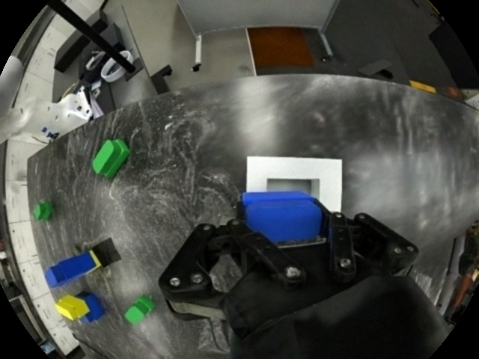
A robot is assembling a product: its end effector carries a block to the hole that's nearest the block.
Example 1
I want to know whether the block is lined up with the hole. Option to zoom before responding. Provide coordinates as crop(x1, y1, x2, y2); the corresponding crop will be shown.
crop(200, 130, 380, 310)
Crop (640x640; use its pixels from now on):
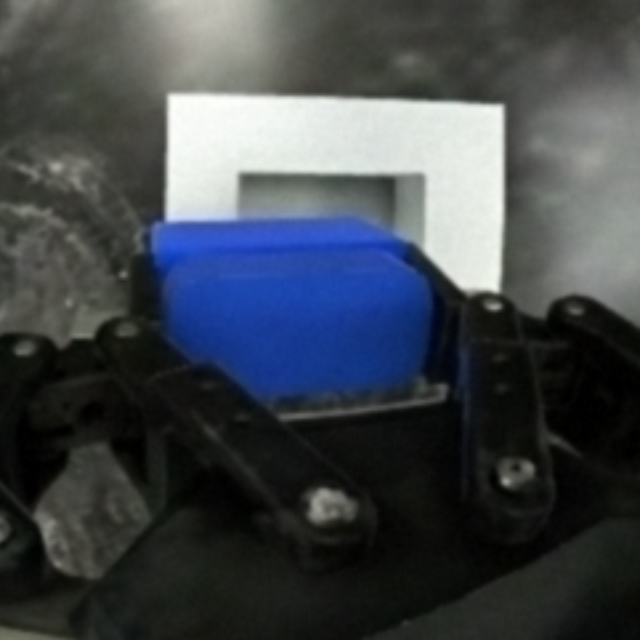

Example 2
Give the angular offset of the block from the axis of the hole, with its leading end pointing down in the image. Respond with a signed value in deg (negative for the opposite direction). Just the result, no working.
-7

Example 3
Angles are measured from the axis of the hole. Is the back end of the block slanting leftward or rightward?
It slants rightward.

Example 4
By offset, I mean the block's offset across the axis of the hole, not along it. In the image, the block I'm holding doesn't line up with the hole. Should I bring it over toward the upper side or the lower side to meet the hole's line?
upper
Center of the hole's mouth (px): [334, 221]
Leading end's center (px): [258, 271]
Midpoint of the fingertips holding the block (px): [272, 273]
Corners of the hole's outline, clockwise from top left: [237, 169], [426, 173], [423, 270], [235, 269]
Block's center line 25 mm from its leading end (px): [274, 293]
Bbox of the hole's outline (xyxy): [235, 169, 426, 270]
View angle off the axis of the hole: 13 degrees
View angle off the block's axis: 18 degrees

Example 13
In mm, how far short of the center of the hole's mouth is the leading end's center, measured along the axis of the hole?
Can't tell exactly from nearly end-on: roughly 7 to 29 mm. A look from the side would settle it.
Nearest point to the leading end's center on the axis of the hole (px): [345, 223]
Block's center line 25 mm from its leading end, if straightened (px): [266, 283]
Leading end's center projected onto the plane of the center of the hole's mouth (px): [253, 264]
